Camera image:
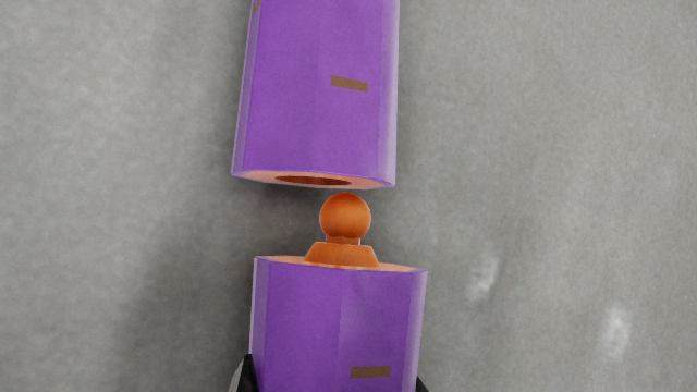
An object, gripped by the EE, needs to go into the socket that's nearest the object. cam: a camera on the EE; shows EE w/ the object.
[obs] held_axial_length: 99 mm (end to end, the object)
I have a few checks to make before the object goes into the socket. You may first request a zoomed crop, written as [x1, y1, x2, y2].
[180, 152, 420, 392]
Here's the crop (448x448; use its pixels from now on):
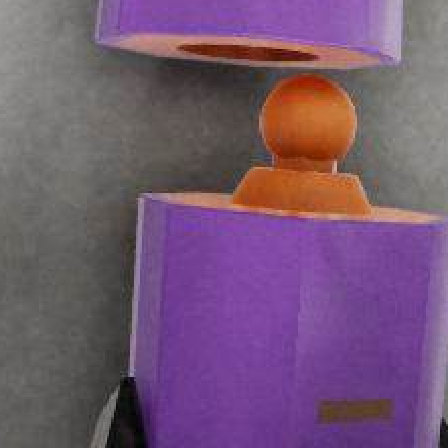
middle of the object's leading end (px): (311,74)
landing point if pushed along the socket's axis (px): (313,53)
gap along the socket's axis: 2 mm
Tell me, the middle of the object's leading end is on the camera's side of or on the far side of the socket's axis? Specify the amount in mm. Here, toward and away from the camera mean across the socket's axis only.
Can't tell exactly from this view: somewhere between 10 mm to the camera's side and 1 mm to the far side. A closer look or another angle would help.
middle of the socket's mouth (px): (249,52)
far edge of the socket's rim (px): (250,58)
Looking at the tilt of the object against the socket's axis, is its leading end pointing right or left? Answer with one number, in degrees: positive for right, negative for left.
1
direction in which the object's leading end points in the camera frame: [0.08, -0.99, 0.08]
